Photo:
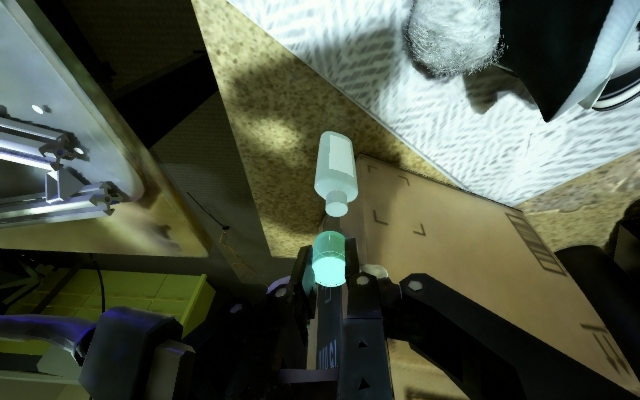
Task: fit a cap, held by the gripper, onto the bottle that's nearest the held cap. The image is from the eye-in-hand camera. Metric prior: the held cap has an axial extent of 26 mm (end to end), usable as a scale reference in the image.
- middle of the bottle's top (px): (336, 209)
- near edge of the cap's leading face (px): (330, 230)
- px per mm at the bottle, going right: 1.3
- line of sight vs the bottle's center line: 49°
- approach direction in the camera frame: [0.05, -0.72, 0.69]
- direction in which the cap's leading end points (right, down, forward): [0.05, -0.43, 0.90]
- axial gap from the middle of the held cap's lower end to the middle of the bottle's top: 33 mm
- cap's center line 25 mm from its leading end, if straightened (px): (329, 281)
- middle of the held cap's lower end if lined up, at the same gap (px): (336, 246)

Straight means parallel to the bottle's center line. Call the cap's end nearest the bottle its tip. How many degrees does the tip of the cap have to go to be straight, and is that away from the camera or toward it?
21°, toward the camera

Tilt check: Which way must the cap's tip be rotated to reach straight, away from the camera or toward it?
The tip must be rotated 21° toward the camera.

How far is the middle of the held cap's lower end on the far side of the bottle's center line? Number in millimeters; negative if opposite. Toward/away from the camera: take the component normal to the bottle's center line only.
-2
